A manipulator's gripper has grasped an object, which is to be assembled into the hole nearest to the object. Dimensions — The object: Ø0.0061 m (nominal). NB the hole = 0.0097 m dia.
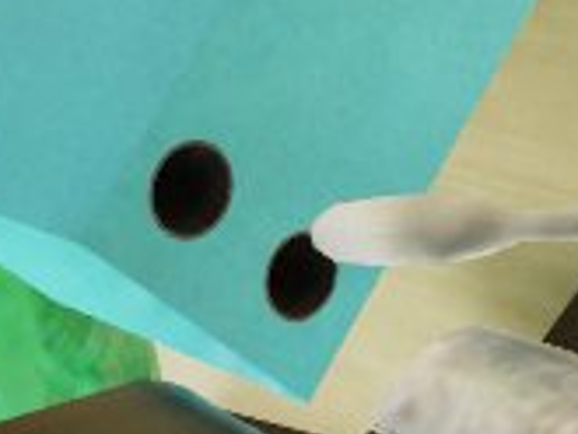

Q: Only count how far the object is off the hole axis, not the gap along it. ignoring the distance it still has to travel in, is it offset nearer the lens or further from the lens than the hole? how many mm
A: nearer the lens, 6 mm
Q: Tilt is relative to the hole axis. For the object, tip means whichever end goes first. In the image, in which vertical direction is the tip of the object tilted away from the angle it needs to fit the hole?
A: Down
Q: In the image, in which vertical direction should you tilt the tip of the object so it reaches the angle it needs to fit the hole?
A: Up
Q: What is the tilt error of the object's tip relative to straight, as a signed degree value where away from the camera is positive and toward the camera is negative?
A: -6°
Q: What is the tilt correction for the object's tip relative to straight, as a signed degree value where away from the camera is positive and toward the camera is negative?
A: +6°
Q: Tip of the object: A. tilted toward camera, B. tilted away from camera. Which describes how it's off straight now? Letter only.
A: A
